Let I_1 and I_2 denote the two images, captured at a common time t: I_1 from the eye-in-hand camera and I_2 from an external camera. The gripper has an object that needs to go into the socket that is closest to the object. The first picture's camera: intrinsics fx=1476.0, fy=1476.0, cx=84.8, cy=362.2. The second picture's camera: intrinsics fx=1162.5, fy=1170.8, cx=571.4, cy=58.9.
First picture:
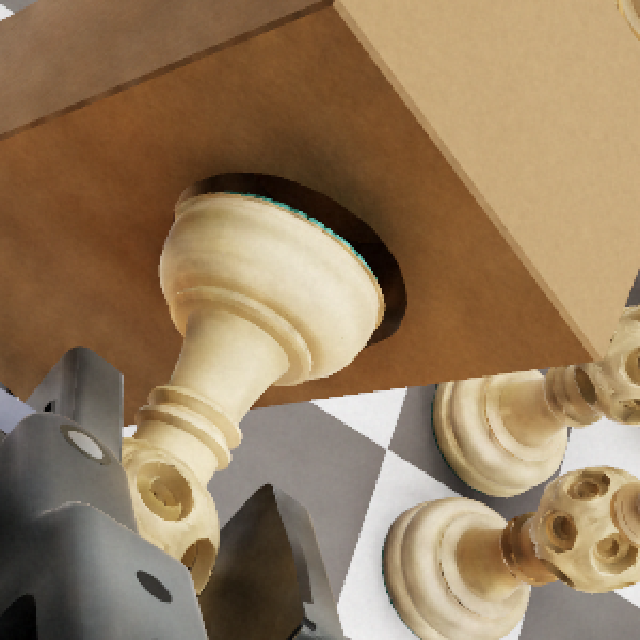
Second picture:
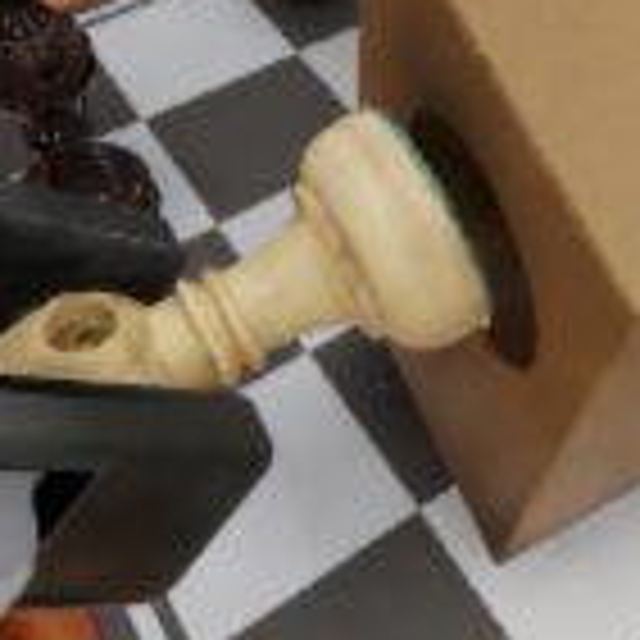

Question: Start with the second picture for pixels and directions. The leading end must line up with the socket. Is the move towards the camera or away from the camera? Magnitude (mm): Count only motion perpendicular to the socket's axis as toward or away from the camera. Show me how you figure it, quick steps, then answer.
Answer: The second picture: leading end at [431, 211], socket at [470, 240]
The first picture: leading end at [280, 262], socket at [285, 267]
Let g be the gap along the axis, d the offset away from the second picture's camera, and s the offset downward in the second picture
s ≈ -4.8 mm
In the second picture it looks 2.8 mm out along the axis: 0.96 g + 0.27 d = 2.8
In the first picture it looks -0.9 mm across the axis (right is positive): -0.82 d + 0.57 s = -0.9
Solving: g = 3.5 mm, d = -2.2 mm
=> Away, 2.2 mm

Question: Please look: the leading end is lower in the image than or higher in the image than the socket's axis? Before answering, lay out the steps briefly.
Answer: Leading end at [431, 211], socket at [470, 240]
Gap along the axis ≈ 3.6 mm
Pushed straight in, it lands at [459, 200]
Its miss has a component of 41.0 px up in the image
Scale that way ≈ 8.51 px/mm
Offset = 41.0 / 8.51 = 4.8 mm
=> Higher

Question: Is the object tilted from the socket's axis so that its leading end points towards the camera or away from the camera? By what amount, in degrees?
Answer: Towards, 4 deg

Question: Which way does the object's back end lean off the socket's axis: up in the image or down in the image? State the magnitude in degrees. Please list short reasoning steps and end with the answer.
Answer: Leading end at [431, 211]
30 mm back along its center line: [190, 349]
If it were straight, that would be at [176, 319]
The difference has a component of 33.1 px down in the image
At about 9.42 px/mm, that's 33.1 / 9.42 = 3.5 mm
Its back end leans asin(3.5 / 30) = 7° that way, so its leading end points up in the image
=> Down, 7 deg
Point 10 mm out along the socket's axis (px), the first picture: [254, 322]
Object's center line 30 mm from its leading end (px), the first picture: [173, 456]
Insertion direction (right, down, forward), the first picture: [0.46, -0.74, 0.49]
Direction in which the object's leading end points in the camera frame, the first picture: [0.48, -0.80, 0.37]
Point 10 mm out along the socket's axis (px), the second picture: [393, 274]
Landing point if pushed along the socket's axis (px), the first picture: [291, 242]
